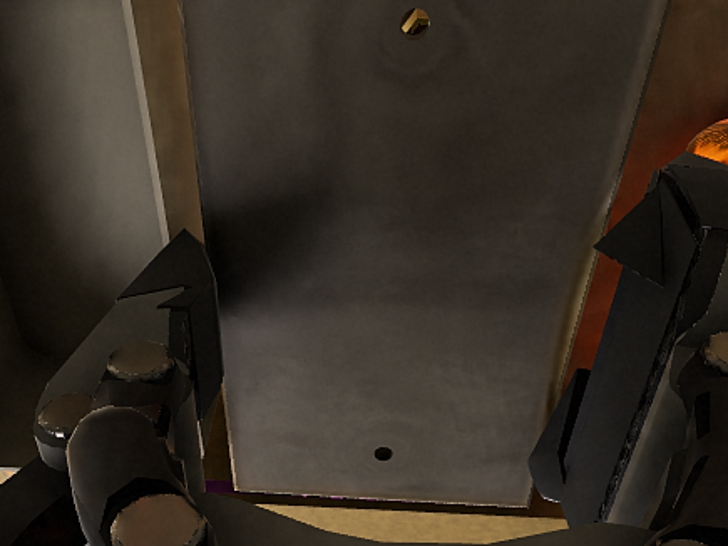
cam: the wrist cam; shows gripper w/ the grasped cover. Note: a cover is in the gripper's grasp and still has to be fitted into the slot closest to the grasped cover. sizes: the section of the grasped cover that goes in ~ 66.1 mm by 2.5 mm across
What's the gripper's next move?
Shift the cover 7.6 mm to the left and 2.2 mm away from the viewer. Then slide it straight in.
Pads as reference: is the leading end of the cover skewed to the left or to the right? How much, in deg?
left, 0.5 deg
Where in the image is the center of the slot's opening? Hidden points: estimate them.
[344, 492]
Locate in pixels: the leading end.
[378, 497]
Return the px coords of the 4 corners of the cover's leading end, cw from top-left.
[235, 484], [526, 502], [528, 510], [234, 492]
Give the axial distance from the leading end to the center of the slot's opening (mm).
1.1 mm
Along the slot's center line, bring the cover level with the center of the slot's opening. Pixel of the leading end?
[377, 500]
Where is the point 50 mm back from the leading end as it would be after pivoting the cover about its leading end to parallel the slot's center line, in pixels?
[390, 304]
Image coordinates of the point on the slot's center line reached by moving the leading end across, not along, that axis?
[344, 489]
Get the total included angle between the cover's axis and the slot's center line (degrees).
1.0 deg
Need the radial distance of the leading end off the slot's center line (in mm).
7.9 mm
